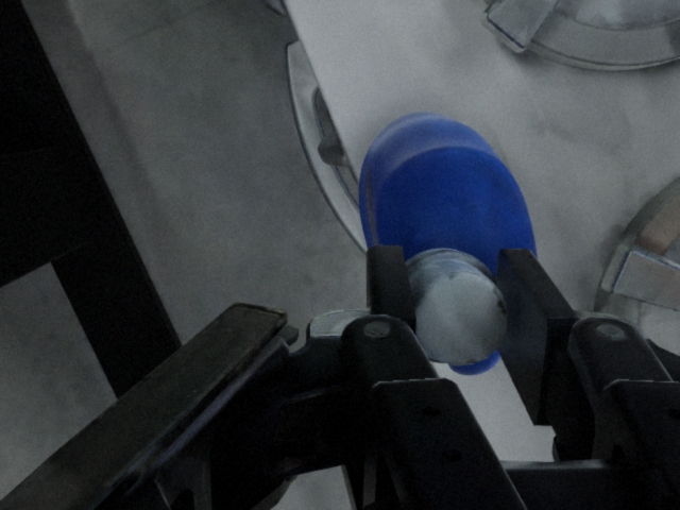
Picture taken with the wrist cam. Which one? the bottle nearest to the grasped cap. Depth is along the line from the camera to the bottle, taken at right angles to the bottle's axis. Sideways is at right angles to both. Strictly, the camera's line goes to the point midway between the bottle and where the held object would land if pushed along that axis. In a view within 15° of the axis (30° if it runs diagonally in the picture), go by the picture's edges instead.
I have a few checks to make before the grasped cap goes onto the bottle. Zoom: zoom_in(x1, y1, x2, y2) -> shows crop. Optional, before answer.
zoom_in(330, 180, 550, 400)
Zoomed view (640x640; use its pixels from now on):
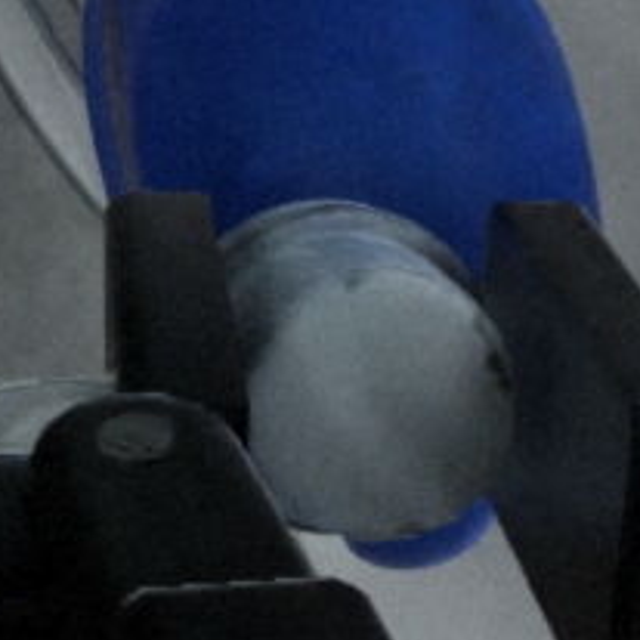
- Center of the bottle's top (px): [407, 304]
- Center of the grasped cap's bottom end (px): [320, 359]
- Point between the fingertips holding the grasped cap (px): [338, 316]
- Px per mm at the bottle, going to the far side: 11.9
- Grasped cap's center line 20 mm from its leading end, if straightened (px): [348, 430]
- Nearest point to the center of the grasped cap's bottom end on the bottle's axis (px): [416, 321]
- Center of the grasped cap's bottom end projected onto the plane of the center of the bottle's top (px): [314, 341]
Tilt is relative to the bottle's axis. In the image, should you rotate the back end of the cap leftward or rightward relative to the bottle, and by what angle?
Leftward, 7°
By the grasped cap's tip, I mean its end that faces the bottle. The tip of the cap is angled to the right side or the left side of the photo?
It is angled to the left side.
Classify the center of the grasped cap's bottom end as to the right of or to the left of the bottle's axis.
Left
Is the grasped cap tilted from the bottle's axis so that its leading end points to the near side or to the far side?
Far side
